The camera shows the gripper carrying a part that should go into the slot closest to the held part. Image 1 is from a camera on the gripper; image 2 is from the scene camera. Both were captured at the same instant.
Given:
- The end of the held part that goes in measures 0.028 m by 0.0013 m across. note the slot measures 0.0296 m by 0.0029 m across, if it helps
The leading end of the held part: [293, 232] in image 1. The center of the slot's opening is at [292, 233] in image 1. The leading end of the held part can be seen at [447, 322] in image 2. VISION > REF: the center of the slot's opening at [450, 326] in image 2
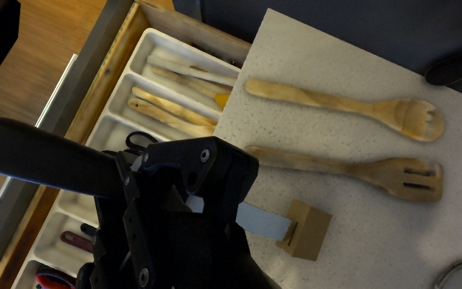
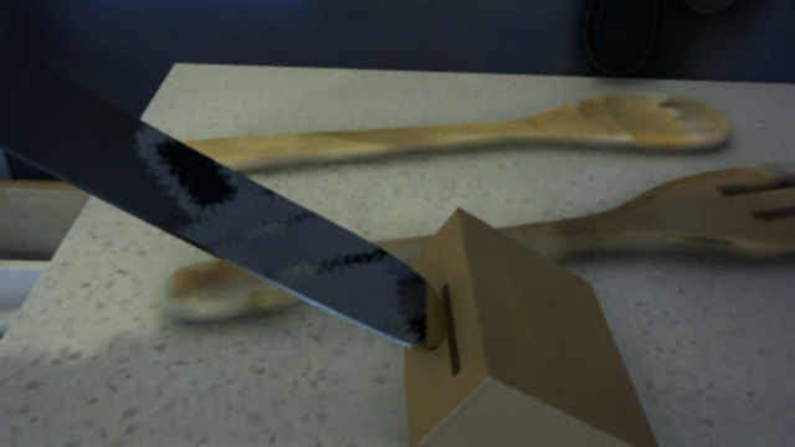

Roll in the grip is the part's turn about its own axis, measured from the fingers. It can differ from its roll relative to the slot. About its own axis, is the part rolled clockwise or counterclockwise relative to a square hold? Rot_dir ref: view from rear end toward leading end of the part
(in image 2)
Counterclockwise
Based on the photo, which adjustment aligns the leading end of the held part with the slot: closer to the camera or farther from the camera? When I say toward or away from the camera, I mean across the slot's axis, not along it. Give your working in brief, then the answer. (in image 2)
Image 2: leading end at [447, 322], slot at [450, 326]
Image 1: leading end at [293, 232], slot at [292, 233]
Let g be the gap along the axis, d the offset away from image 2's camera, and s the offset downward in image 2
s ≈ -0.5 mm
In image 2 it looks 1.0 mm out along the axis: 0.89 g + 0.46 d = 1.0
In image 1 it looks -1.7 mm across the axis (down is positive): -0.93 d + 0.37 s = -1.7
Solving: g = 0.3 mm, d = 1.6 mm
So: Closer
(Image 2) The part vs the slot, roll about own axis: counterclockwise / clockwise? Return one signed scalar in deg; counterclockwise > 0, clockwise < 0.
-3
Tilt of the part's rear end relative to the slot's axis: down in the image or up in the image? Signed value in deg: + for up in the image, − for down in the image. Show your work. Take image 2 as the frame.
Leading end at [447, 322]
50 mm back along its center line: [249, 226]
If it were straight, that would be at [250, 224]
The difference has a component of 2.1 px down in the image
At about 4.93 px/mm, that's 2.1 / 4.93 = 0.4 mm
Its rear end leans asin(0.4 / 50) = 0° that way
So: 0
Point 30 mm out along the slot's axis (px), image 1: [276, 229]
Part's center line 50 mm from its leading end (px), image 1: [263, 223]
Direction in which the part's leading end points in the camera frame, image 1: [0.76, 0.38, 0.52]
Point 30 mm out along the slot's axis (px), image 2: [336, 269]
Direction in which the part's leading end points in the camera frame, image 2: [0.83, 0.44, 0.34]
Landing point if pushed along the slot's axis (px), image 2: [447, 322]
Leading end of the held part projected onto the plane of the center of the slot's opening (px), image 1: [293, 232]
